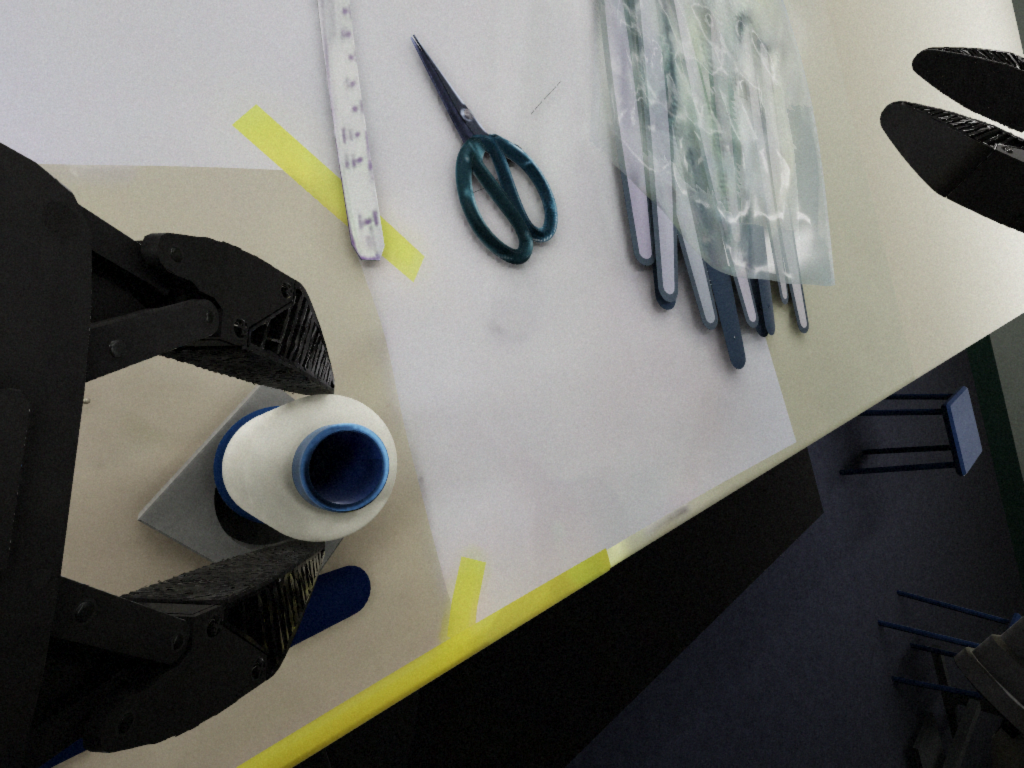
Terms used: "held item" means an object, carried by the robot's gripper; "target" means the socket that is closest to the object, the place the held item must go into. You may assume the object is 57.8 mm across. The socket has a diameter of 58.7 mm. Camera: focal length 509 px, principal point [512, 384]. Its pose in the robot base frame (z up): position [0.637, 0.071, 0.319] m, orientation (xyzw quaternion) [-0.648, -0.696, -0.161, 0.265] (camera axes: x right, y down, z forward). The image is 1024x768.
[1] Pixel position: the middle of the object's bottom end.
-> [280, 464]

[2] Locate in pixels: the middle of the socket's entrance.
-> [280, 492]

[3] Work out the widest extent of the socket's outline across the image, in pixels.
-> 128 px

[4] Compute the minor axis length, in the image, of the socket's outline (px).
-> 114 px

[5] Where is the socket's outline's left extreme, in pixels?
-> [214, 495]

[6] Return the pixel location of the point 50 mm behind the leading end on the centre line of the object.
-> [302, 464]

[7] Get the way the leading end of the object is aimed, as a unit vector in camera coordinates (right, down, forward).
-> [-0.56, 0.12, 0.82]

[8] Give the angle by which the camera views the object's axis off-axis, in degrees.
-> 10.0 degrees

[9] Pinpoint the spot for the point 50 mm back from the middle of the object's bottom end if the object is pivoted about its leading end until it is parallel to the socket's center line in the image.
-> [304, 465]

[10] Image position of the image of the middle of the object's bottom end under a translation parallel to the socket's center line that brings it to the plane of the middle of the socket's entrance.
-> [277, 464]

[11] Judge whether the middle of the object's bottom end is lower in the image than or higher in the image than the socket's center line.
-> Higher

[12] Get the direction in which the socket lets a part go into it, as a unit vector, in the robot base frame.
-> [0.00, 0.00, -1.00]

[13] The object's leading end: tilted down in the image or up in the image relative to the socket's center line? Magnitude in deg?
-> Down, 0.3 degrees

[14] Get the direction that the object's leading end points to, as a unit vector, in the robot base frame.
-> [0.00, 0.02, -1.00]

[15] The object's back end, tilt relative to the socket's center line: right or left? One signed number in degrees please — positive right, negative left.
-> -1.0

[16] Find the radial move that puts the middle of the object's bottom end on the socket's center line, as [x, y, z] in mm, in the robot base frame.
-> [14.4, 2.9, 0.0]

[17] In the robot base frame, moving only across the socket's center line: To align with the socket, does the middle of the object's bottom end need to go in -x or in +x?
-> +x
